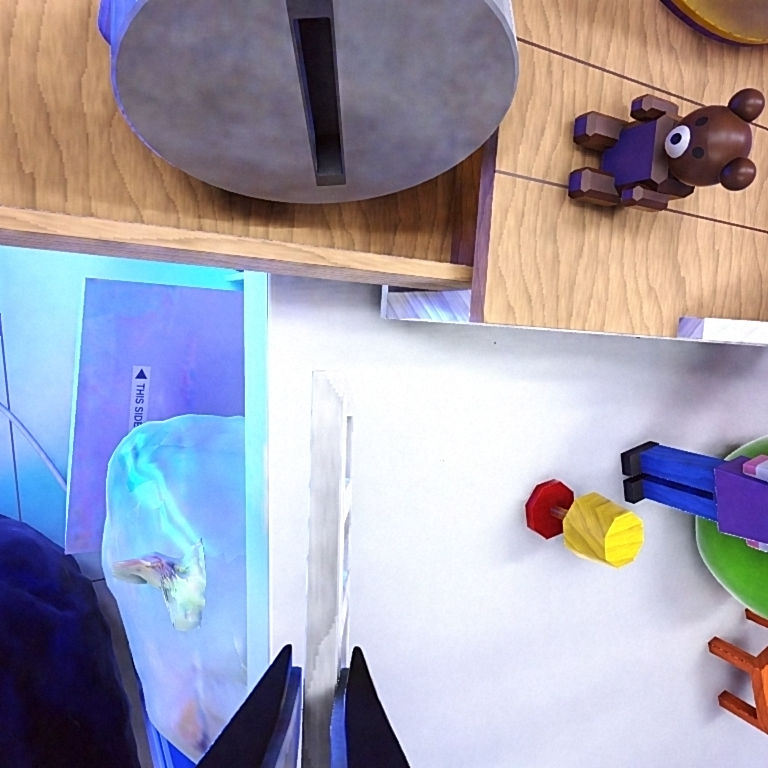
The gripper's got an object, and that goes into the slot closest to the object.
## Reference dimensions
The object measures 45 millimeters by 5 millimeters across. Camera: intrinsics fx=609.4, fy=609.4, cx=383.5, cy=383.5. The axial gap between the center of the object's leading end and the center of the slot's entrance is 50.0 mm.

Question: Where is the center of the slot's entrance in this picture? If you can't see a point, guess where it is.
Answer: x=322, y=111
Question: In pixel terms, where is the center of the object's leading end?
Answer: x=337, y=382
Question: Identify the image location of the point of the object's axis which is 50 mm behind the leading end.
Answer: x=330, y=651
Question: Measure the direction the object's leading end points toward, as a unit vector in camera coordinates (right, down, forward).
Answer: [0.02, -1.00, 0.08]
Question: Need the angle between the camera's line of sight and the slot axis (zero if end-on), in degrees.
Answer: 55 degrees
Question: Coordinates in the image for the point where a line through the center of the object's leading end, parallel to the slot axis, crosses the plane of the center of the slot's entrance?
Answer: x=320, y=145
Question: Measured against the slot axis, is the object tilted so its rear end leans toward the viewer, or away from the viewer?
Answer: away
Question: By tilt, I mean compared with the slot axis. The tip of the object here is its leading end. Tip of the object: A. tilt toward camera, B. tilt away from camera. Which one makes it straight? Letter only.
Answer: B
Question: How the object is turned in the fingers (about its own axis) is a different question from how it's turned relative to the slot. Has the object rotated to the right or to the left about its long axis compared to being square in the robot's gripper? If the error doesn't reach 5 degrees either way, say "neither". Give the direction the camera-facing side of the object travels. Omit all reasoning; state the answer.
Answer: neither
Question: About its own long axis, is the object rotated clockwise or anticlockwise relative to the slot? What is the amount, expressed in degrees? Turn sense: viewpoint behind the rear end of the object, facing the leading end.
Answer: anticlockwise, 1 degree
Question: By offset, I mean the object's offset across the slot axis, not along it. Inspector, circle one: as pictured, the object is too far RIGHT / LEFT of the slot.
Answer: Left
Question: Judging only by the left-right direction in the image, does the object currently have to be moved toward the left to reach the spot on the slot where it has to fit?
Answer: No
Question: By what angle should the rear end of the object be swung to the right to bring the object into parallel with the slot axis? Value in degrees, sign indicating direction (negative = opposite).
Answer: 5
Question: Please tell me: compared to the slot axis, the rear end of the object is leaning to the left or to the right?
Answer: left
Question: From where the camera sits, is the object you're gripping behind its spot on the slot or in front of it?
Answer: Behind
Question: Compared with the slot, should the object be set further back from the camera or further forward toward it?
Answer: Further forward
